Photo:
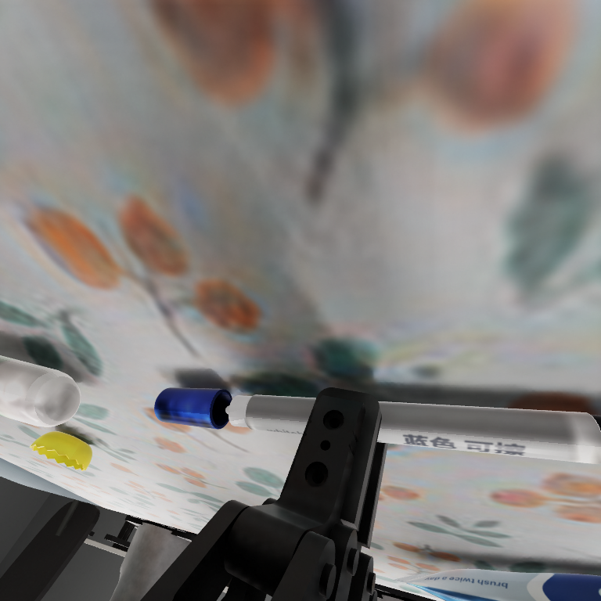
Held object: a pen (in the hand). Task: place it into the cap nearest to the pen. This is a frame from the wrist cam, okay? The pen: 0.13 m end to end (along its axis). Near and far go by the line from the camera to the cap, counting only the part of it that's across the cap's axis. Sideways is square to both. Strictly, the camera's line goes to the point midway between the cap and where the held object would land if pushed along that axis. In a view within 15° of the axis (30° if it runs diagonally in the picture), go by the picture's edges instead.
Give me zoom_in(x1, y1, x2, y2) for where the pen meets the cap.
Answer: zoom_in(180, 320, 330, 470)
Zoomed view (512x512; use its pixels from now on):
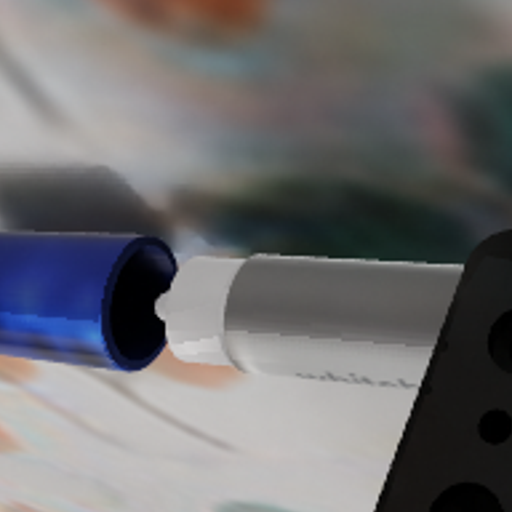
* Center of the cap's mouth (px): (144, 302)
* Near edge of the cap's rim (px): (110, 299)
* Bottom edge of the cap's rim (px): (135, 361)
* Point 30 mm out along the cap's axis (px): (362, 319)
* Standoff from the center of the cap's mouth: 0.9 mm
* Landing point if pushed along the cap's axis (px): (151, 305)
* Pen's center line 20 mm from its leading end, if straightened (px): (298, 316)
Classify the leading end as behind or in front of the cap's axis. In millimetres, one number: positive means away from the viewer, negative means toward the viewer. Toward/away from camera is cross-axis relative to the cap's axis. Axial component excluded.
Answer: 1.7
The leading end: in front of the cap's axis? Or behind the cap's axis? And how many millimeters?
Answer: 1.7 mm behind
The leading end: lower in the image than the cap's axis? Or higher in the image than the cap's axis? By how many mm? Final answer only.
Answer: 0.2 mm lower
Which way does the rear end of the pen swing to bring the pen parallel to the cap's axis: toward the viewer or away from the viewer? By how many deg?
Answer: 0°
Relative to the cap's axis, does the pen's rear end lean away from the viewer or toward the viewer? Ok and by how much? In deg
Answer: 0°
